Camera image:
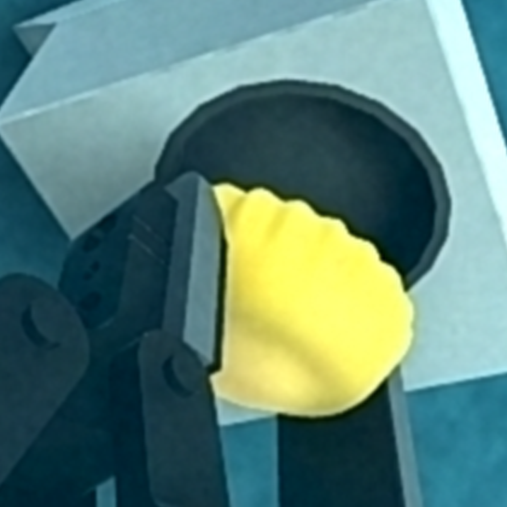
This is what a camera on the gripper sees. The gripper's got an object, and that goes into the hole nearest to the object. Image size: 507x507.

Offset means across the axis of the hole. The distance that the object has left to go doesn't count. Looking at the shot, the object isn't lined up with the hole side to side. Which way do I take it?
Right

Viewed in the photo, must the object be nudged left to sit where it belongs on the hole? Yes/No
No

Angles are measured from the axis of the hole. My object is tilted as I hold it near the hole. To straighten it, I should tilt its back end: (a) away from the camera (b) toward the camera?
b

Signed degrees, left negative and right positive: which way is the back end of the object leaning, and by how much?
-13°
